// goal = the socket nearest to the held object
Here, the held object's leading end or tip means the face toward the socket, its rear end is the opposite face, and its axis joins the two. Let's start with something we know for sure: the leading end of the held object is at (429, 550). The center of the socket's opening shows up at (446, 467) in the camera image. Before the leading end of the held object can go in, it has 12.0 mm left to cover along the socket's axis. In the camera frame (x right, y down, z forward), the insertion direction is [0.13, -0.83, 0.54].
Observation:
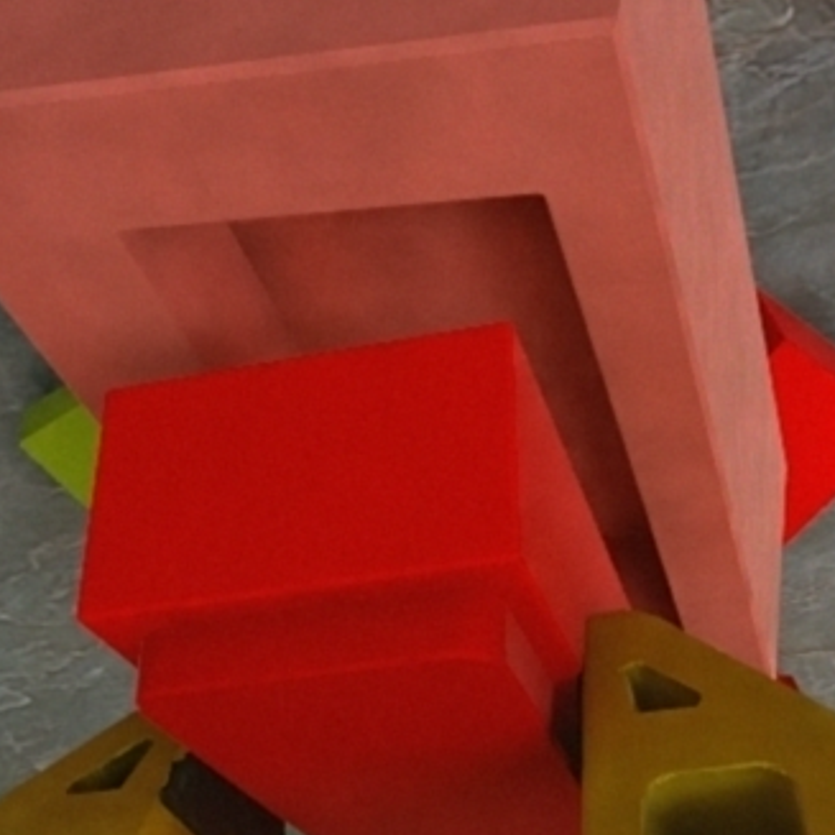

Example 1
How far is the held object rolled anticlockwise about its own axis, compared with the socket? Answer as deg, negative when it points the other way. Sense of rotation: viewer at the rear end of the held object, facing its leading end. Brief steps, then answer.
Across its leading end, its midline runs from (269, 573) to (597, 526)
Matched to the socket, that would run from (270, 575) to (596, 524)
So it's rolled about 1° clockwise
=> -1
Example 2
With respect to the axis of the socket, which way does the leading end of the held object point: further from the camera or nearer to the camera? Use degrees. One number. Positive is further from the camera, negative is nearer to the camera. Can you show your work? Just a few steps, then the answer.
If it were straight, the held object would be seen about 59° from end-on
It's seen about 62° from end-on
Its rear end leans 62 - 59 = 3° further from the camera, so its leading end points nearer to the camera
=> -3
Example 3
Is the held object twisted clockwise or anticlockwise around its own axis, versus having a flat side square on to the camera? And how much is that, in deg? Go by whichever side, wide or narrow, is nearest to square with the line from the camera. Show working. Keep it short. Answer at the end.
Across its leading end, its midline runs from (269, 573) to (597, 526)
Square to the camera, that would run from (256, 550) to (599, 550)
So it's rolled about 17° anticlockwise
=> 17° anticlockwise
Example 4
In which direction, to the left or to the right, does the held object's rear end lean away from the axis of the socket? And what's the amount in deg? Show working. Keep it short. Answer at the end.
Leading end at (429, 550)
20 mm back along its center line: (429, 757)
If it were straight, that would be at (387, 749)
The difference has a component of 42.5 px to the right
At about 11.8 px/mm, that's 42.5 / 11.8 = 3.6 mm
Its rear end leans asin(3.6 / 20) = 10° that way, so its leading end points to the left
=> 10° right
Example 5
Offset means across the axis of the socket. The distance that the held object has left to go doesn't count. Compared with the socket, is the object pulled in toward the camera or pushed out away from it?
Pulled in
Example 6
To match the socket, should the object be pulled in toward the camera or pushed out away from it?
Pushed out
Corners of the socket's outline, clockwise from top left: (114, 230), (544, 192), (687, 639), (386, 639)
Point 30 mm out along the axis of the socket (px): (388, 745)
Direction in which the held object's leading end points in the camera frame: [-0.04, -0.87, 0.49]
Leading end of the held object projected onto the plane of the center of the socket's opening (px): (451, 446)
